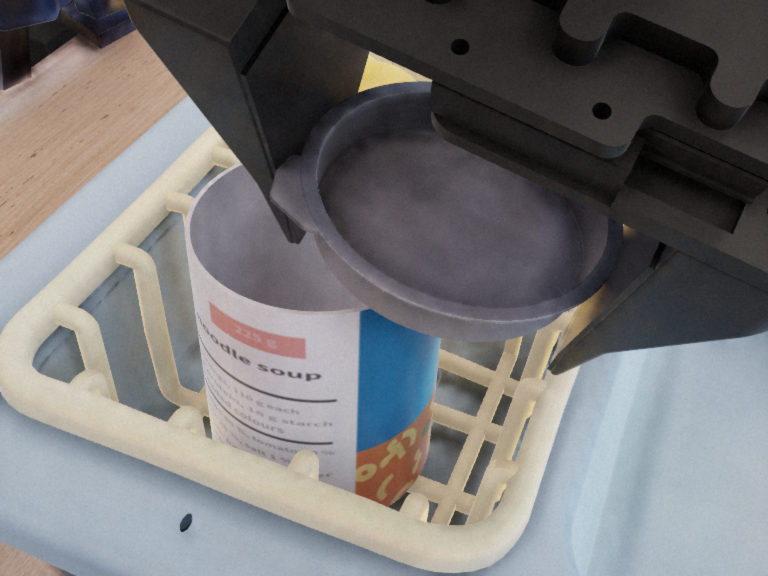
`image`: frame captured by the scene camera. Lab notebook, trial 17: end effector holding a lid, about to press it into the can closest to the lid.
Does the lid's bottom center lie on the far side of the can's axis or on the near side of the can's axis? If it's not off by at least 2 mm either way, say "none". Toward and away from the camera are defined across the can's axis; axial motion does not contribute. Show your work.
Bottom at [450, 227], can at [320, 222]
Gap along the axis ≈ 14.2 mm
Pushed straight in, it lands at [444, 277]
Its miss has a component of 48.3 px to the near side
Scale that way ≈ 2.88 px/mm
Offset = 48.3 / 2.88 = 16.8 mm
Answer: Near side
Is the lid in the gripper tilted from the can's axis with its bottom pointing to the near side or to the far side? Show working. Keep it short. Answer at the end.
Bottom at [450, 227]
10 mm back along its center line: [463, 194]
If it were straight, that would be at [455, 189]
The difference has a component of 3.5 px to the near side
At about 3.01 px/mm, that's 3.5 / 3.01 = 1.2 mm
Its back end leans asin(1.2 / 10) = 7° that way, so its bottom points to the far side
Answer: Far side
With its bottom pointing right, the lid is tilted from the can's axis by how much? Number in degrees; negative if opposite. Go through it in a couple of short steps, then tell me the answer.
Bottom at [450, 227]
10 mm back along its center line: [463, 194]
If it were straight, that would be at [455, 189]
The difference has a component of 7.8 px right
At about 4.97 px/mm, that's 7.8 / 4.97 = 1.6 mm
Its back end leans asin(1.6 / 10) = 9° that way, so its bottom points left
Answer: -9
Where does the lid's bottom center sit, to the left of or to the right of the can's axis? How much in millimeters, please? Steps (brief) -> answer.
Bottom at [450, 227], can at [320, 222]
Gap along the axis ≈ 14.2 mm
Pushed straight in, it lands at [444, 277]
Its miss has a component of 127.0 px right
Scale that way ≈ 4.42 px/mm
Offset = 127.0 / 4.42 = 28.7 mm
Answer: 28.7 mm right
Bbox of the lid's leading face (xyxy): [310, 132, 584, 341]
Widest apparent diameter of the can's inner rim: 259 px
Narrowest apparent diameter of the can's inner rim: 163 px
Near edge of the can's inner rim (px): [308, 313]
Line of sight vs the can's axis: 51 degrees
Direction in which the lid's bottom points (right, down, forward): [-0.20, 0.63, 0.75]
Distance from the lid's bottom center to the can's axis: 33.3 mm
